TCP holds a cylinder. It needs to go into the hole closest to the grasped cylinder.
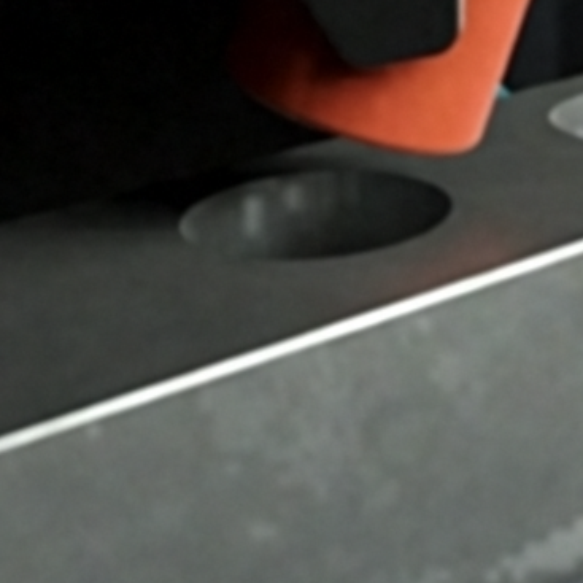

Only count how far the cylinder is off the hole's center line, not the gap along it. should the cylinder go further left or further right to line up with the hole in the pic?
further left
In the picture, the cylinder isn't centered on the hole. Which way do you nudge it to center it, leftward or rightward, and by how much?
Leftward, 4.7 mm
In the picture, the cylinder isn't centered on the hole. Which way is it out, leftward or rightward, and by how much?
Rightward, 4.7 mm
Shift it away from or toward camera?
Toward
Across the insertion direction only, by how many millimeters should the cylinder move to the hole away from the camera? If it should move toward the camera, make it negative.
-2.7 mm
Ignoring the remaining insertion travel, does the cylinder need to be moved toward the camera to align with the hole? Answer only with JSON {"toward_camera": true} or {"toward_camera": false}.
{"toward_camera": true}
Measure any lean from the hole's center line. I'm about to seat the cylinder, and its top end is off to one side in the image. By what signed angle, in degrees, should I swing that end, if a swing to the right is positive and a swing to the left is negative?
-22°
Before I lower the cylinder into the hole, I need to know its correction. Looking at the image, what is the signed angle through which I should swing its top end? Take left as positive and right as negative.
22°
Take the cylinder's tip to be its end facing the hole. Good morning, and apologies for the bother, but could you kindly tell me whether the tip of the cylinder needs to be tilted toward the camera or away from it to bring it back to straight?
Toward
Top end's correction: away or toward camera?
away
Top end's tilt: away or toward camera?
toward
